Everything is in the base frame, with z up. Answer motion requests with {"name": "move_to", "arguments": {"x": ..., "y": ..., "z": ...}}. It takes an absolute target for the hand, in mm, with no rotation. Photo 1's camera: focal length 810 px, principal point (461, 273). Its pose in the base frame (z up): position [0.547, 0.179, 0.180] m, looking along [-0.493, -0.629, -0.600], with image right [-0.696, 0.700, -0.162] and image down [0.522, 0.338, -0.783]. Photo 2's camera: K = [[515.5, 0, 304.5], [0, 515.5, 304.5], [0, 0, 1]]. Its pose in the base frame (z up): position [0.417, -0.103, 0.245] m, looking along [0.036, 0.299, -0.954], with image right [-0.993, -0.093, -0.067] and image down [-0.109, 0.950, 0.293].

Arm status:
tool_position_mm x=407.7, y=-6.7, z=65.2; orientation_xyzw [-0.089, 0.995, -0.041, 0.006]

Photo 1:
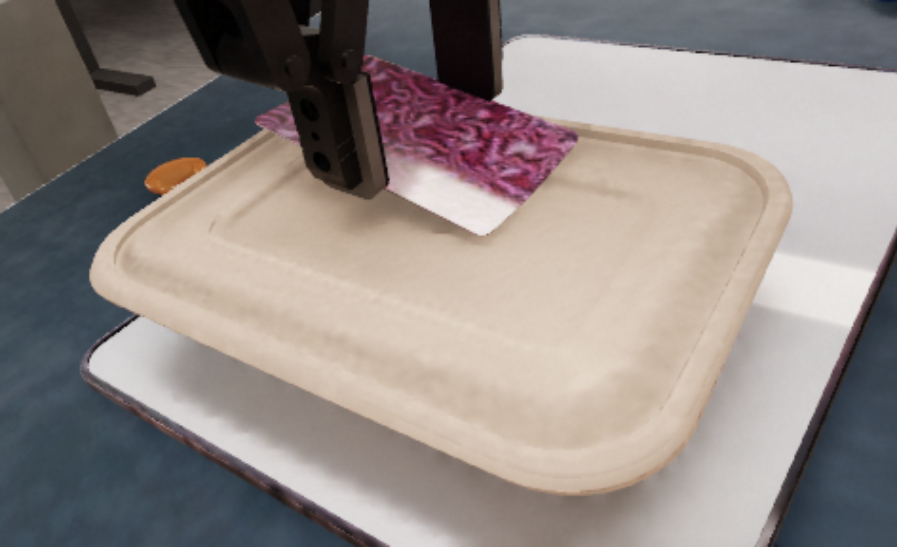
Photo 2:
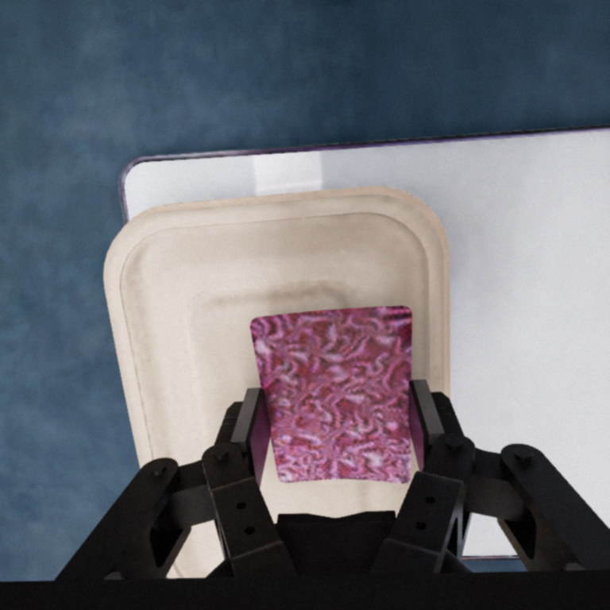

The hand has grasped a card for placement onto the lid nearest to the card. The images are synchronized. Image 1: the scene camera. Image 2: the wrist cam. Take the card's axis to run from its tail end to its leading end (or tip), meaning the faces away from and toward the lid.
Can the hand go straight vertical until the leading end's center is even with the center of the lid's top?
{"name": "move_to", "arguments": {"x": 407.7, "y": -6.7, "z": 54.2}}
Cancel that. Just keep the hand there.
{"name": "move_to", "arguments": {"x": 407.7, "y": -6.7, "z": 65.2}}
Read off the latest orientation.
[-0.089, 0.995, -0.041, 0.006]
